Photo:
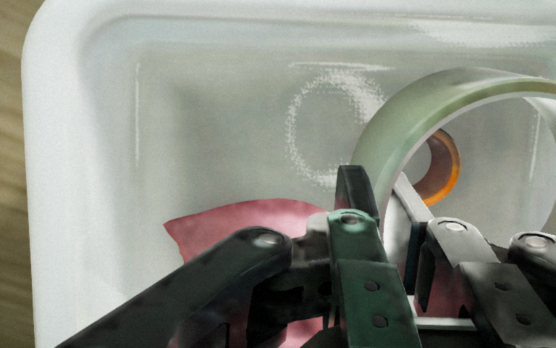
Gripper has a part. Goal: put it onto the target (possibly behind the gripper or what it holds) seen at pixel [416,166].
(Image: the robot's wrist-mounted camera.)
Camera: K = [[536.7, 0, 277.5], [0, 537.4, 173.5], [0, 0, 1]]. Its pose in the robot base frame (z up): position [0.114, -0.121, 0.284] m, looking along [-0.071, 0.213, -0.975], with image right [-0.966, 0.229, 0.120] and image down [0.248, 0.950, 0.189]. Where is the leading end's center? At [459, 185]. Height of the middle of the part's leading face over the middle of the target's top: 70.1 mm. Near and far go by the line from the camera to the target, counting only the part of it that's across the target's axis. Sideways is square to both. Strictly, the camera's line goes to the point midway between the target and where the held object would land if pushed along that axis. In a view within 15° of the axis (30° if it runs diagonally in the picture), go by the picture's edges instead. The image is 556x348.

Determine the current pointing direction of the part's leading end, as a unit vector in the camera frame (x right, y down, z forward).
[-0.01, -0.26, 0.96]
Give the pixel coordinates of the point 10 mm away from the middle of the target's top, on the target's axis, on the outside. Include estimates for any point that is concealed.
[424, 170]
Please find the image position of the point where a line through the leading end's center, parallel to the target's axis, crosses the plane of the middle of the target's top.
[396, 155]
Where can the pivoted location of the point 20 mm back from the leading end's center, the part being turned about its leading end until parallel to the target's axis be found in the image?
[486, 197]
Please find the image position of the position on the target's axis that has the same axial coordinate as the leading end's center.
[485, 199]
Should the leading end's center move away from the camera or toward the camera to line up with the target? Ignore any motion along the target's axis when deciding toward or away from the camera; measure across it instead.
Away
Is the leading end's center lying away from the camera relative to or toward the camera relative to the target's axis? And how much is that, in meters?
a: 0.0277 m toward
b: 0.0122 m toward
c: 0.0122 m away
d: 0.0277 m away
b
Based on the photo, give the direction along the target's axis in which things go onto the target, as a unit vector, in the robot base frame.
[0.00, 0.00, -1.00]
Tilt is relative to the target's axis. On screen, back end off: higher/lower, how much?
Lower, 6.6°
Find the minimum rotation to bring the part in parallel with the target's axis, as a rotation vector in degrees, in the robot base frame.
[3, -7, 0]
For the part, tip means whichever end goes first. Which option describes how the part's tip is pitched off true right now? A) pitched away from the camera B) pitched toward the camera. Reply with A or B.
A
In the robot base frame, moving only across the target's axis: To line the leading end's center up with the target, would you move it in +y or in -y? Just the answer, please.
+y
